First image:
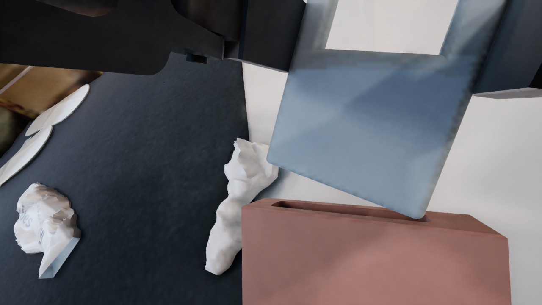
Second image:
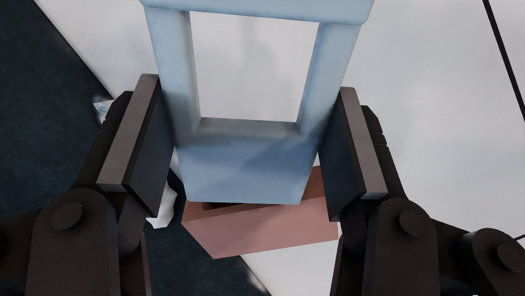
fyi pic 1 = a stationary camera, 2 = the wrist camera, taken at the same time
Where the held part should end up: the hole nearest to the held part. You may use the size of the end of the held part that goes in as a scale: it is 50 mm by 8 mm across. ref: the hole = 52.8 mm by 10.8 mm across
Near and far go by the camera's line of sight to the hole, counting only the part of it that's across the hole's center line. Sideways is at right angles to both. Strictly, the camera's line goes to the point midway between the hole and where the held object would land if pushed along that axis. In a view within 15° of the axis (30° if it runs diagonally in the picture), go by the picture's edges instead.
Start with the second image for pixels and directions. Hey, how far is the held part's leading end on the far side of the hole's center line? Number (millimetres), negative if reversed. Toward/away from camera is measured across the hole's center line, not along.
-8.4
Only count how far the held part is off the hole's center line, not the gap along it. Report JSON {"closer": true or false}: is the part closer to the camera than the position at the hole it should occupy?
{"closer": true}
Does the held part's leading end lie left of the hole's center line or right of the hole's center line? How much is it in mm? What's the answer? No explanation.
3.9 mm left
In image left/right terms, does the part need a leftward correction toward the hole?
No
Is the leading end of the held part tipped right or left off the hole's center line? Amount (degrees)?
17 deg left
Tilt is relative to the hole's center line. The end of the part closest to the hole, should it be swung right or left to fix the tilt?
It should be swung right.
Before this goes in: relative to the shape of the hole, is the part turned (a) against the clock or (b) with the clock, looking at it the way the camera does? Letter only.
b
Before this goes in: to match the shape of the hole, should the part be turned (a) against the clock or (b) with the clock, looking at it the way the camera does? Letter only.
a
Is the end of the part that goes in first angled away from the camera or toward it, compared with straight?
away
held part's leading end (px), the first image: [331, 185]
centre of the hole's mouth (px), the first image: [339, 209]
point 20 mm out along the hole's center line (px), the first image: [337, 154]
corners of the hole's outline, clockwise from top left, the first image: [268, 205], [280, 200], [424, 213], [433, 223]
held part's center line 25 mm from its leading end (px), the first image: [354, 110]
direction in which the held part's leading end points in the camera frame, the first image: [-0.25, 0.96, 0.15]
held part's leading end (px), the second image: [244, 197]
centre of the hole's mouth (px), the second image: [251, 193]
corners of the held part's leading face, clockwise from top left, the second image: [190, 188], [297, 191], [300, 206], [186, 203]
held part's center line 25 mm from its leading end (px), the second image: [246, 159]
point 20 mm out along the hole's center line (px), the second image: [240, 167]
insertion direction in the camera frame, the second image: [0.24, 0.71, 0.67]
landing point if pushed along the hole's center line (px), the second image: [250, 209]
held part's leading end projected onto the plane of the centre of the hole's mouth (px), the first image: [332, 215]
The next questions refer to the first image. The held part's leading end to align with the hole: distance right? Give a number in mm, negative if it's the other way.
2.4
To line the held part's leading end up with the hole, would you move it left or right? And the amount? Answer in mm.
2.4 mm right
